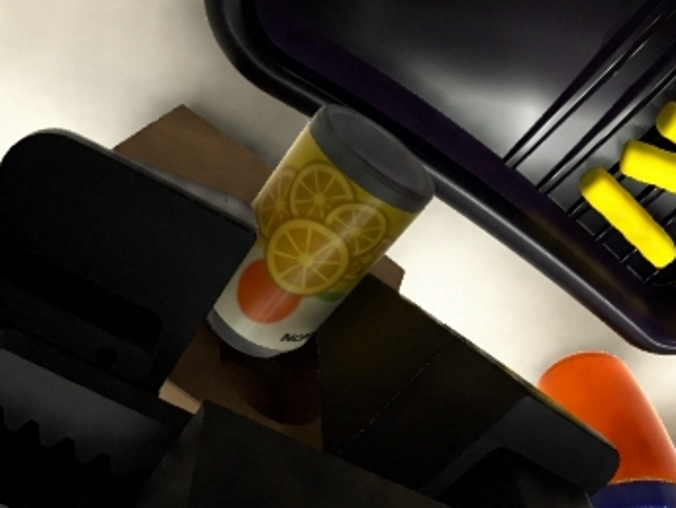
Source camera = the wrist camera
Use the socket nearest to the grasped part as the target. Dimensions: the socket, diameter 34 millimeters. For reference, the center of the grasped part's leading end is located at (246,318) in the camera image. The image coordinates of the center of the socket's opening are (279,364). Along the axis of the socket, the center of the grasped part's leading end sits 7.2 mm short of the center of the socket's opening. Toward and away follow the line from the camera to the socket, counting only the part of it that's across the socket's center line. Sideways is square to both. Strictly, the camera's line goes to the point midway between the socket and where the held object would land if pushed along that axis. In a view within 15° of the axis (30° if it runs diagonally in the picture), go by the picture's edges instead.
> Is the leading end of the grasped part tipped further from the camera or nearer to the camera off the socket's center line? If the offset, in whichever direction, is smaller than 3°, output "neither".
Nearer
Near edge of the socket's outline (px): (247,404)
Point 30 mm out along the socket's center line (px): (349,293)
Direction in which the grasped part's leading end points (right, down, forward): [-0.50, 0.59, 0.63]
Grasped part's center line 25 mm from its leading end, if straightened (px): (302,251)
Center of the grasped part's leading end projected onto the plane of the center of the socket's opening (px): (232,335)
